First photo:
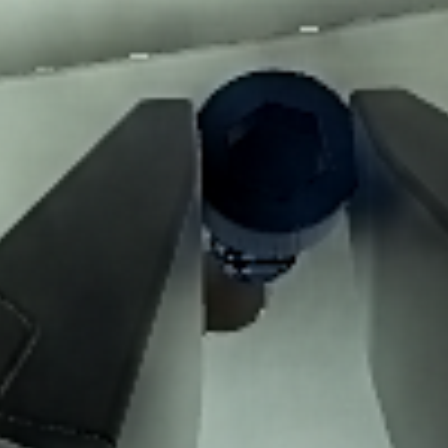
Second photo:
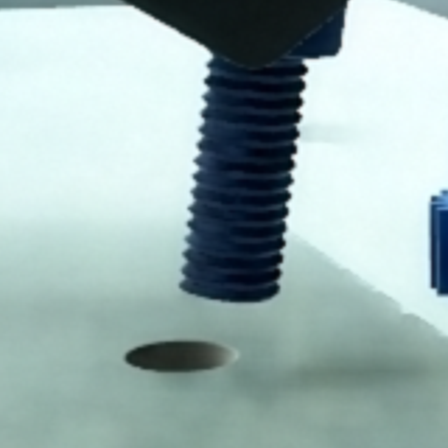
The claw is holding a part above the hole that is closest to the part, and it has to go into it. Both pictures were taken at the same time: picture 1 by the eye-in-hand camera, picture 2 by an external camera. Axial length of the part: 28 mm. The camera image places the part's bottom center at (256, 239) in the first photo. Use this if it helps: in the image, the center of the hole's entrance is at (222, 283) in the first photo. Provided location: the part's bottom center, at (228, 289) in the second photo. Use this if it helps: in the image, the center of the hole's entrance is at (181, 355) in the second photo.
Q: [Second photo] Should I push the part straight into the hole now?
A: Not yet. Swing the part's tail end 8° left, pivoting on its bottom. Shift the part 4 mm left and 2 mm farther from the camera. Then slide it straight in.
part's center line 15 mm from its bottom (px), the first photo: (265, 196)
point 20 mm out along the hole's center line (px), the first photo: (224, 269)
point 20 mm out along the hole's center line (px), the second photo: (173, 115)
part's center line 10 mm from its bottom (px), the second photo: (243, 169)
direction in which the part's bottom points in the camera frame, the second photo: [-0.17, 0.95, 0.26]
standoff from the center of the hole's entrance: 6 mm
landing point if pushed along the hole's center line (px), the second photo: (230, 361)
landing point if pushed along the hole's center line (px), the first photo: (254, 245)
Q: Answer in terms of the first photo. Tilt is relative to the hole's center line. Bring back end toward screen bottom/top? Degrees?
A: Toward screen bottom, 8°
